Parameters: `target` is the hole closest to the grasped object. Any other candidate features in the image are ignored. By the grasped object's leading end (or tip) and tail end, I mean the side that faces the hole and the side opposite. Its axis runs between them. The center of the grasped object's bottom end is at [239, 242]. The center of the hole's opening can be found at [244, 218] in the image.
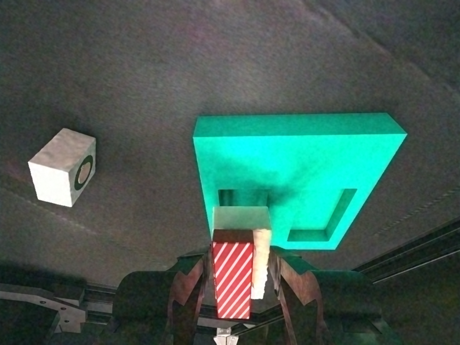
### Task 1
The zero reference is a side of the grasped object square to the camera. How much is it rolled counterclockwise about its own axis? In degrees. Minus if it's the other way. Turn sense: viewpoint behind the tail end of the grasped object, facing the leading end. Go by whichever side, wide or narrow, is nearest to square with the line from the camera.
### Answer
-2
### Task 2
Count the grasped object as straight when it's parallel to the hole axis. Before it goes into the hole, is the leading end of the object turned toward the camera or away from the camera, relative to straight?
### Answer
away
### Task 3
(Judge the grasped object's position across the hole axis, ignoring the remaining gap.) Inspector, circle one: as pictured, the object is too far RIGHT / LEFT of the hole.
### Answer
Left
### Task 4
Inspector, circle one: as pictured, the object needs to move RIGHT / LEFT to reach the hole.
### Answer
Right
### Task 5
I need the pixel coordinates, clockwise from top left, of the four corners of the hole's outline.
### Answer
[217, 189], [272, 189], [264, 241], [223, 241]
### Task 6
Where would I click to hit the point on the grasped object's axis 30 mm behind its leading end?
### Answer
[240, 281]
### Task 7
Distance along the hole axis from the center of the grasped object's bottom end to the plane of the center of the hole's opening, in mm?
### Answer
23 mm
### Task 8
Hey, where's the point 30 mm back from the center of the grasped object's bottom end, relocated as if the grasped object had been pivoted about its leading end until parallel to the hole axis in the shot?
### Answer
[239, 286]
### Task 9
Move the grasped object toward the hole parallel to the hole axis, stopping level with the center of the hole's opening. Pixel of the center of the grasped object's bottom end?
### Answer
[239, 216]
